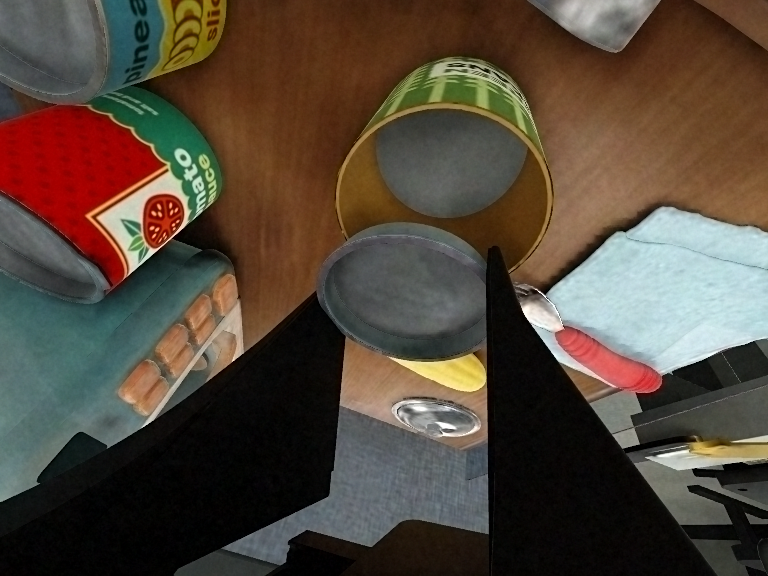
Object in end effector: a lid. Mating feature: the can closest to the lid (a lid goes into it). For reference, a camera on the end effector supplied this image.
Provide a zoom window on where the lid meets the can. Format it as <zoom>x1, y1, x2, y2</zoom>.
<zoom>230, 0, 640, 410</zoom>
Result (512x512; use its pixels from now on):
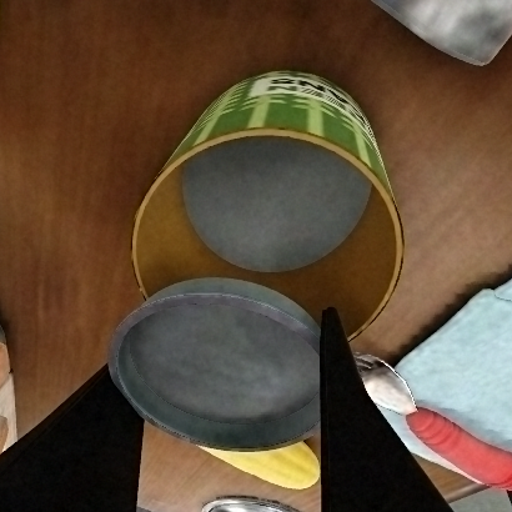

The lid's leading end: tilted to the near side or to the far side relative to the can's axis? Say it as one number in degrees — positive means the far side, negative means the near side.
0

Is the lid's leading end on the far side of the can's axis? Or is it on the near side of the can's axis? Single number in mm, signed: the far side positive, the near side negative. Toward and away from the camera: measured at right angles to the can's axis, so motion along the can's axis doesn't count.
29.0

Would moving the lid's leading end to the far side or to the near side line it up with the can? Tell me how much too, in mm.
29.0 mm to the near side

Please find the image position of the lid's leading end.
(224, 361)

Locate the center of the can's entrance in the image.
(255, 275)

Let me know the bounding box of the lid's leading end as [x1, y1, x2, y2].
[129, 276, 330, 421]

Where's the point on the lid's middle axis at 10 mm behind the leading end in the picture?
(218, 387)

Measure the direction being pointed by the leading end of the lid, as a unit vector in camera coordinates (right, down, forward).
[0.21, -0.71, 0.67]

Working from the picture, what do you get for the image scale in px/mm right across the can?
4.2

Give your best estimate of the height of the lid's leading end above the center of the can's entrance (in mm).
2.8

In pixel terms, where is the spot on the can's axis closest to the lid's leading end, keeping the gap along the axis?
(254, 282)

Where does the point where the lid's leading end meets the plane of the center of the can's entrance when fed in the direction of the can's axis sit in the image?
(225, 355)

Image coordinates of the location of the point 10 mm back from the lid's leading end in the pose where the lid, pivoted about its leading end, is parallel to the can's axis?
(218, 387)
